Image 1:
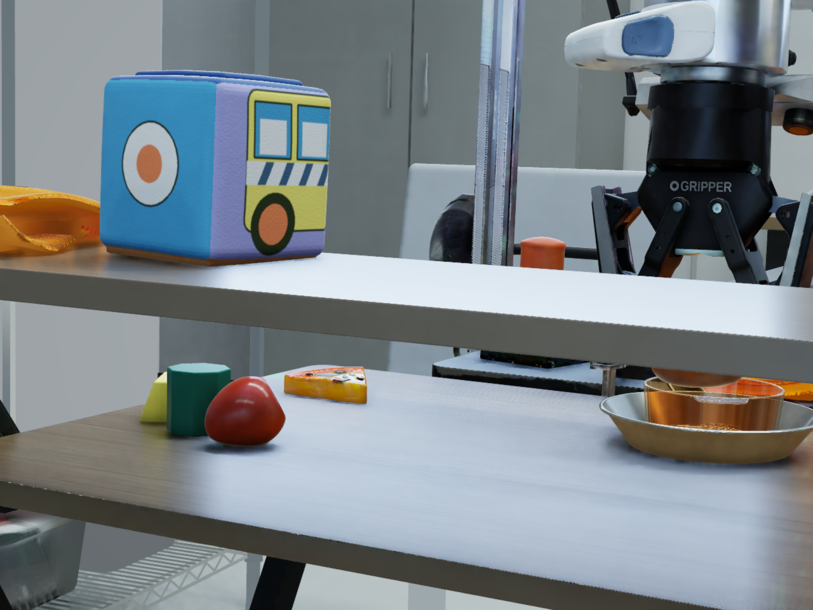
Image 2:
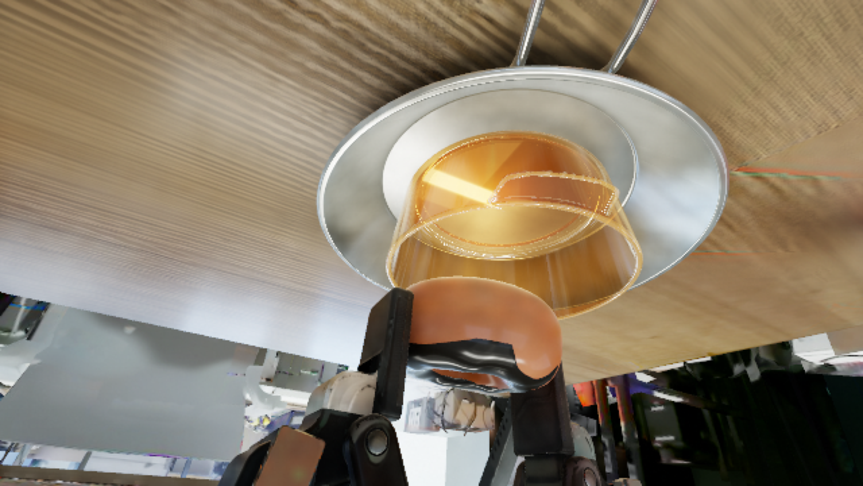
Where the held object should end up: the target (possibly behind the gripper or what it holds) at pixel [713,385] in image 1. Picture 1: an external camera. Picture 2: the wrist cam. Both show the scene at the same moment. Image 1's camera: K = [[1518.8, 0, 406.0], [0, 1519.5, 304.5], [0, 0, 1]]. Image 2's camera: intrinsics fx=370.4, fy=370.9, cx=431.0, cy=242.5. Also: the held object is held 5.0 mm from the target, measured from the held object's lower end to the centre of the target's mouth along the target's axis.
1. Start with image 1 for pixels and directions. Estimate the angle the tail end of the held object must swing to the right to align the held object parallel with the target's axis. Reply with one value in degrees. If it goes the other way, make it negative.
+1
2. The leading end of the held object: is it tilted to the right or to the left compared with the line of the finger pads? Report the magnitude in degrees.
Hard to tell from this view: somewhere between 6° left and 34° right. A closer look or another angle would help.
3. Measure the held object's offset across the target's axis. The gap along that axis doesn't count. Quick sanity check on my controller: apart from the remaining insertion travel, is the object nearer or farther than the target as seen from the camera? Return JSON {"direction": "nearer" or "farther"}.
{"direction": "nearer"}
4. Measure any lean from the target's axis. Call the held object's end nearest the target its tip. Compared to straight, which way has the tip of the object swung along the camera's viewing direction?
Away from the camera
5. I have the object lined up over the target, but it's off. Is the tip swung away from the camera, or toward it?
Away from the camera.
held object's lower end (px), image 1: [697, 379]
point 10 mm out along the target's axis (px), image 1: [714, 369]
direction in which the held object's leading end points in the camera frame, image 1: [0.02, 0.97, 0.23]
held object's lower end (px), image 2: [472, 298]
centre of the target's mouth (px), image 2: [506, 280]
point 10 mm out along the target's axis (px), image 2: [508, 307]
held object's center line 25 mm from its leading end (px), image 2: [467, 370]
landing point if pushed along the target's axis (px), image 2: [472, 285]
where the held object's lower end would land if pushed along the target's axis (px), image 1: [697, 387]
